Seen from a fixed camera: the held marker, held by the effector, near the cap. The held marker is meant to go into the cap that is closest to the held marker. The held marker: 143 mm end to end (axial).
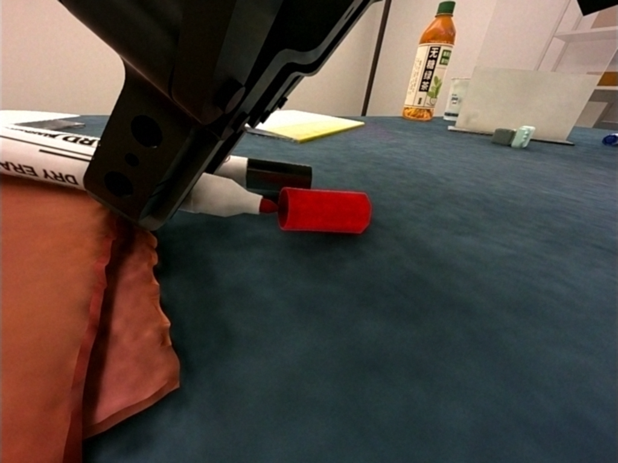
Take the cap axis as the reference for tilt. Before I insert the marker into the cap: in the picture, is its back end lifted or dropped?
Lifted
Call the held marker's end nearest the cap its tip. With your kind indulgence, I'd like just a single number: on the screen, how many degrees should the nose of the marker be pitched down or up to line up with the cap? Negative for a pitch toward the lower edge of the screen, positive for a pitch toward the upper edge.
+9°
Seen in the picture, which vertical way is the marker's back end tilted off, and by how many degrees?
Up, 9°
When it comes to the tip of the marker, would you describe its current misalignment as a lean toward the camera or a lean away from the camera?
Toward
